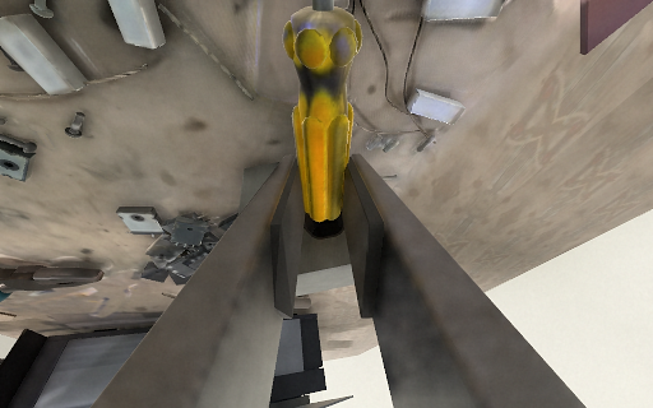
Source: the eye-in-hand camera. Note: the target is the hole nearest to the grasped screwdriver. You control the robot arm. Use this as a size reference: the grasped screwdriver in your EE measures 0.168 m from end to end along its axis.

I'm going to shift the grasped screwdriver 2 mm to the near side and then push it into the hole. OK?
Not yet. Swing the grasped screwdriver's back end 6.4 degrees left, pivoting on its leading end. Then make that move, and push it straight in.
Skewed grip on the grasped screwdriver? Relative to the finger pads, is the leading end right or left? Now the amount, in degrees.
0.6 degrees left
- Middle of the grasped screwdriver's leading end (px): (323,209)
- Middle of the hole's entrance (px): (324,219)
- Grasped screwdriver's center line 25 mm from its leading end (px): (323,168)
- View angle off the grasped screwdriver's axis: 37.9 degrees
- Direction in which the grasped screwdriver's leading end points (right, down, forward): [-0.01, 0.63, 0.77]
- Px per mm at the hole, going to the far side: 1.7
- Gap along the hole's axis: 6 mm
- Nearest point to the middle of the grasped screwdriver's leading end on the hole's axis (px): (323,211)
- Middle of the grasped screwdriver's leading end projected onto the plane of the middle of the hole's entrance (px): (324,216)
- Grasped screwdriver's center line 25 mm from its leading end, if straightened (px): (315,168)
